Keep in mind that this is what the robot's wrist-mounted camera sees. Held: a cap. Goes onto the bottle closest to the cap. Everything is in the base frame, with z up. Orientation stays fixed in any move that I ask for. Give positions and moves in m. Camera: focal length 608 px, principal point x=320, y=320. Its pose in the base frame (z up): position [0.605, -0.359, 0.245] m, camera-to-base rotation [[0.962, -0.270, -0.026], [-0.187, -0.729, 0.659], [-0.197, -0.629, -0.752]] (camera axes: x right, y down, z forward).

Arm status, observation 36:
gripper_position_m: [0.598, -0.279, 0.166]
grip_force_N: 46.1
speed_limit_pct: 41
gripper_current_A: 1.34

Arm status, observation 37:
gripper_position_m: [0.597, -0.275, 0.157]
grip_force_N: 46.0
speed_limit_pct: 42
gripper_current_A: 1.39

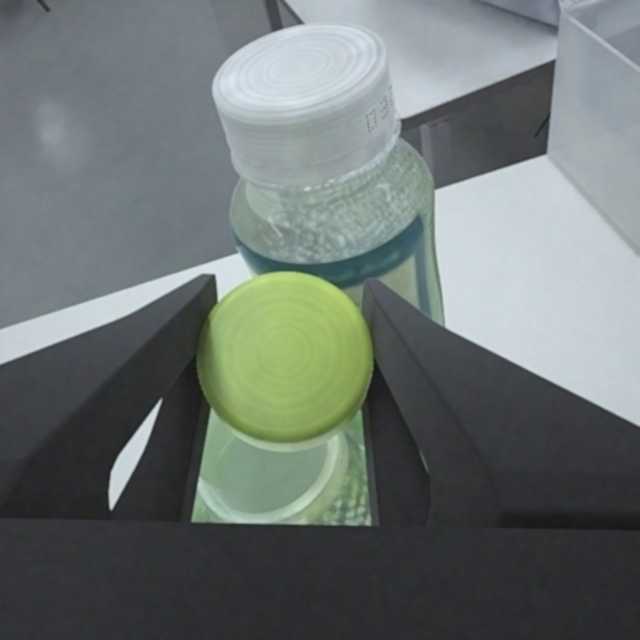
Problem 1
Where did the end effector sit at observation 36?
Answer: [0.598, -0.279, 0.166]

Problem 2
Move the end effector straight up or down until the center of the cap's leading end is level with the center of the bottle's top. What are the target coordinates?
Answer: [0.597, -0.275, 0.149]
